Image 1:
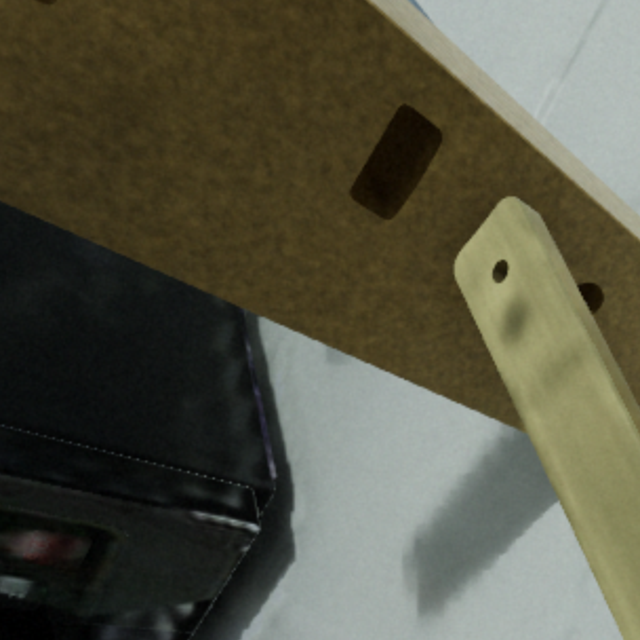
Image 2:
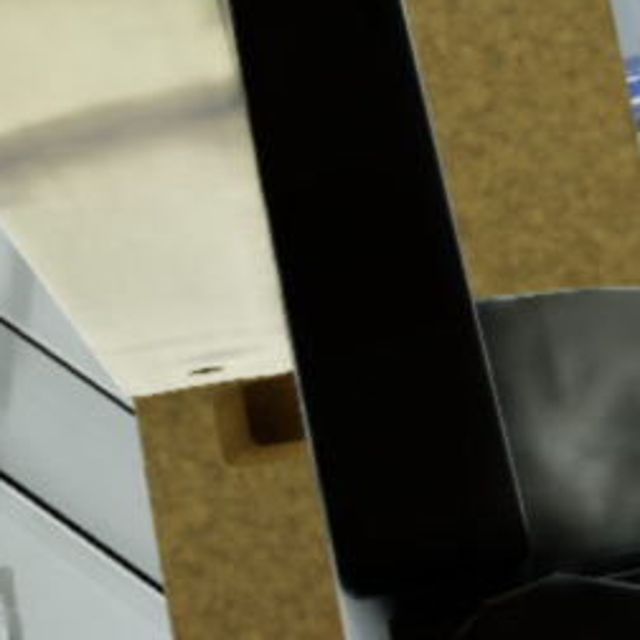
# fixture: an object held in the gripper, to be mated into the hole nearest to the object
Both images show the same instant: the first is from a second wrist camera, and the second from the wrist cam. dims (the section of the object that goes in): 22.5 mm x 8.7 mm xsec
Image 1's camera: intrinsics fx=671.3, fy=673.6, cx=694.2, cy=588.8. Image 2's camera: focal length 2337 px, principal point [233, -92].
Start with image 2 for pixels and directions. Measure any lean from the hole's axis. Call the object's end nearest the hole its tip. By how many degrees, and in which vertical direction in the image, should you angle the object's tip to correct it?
10° up

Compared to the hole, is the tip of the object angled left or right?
Left.

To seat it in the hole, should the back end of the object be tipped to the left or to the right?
left

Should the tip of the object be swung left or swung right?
It should be swung right.

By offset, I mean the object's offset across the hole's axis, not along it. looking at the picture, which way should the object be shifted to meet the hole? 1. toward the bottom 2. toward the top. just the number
1

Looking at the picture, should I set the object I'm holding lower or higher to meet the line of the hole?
lower

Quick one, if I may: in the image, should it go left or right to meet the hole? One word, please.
right

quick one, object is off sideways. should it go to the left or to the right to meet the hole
to the right
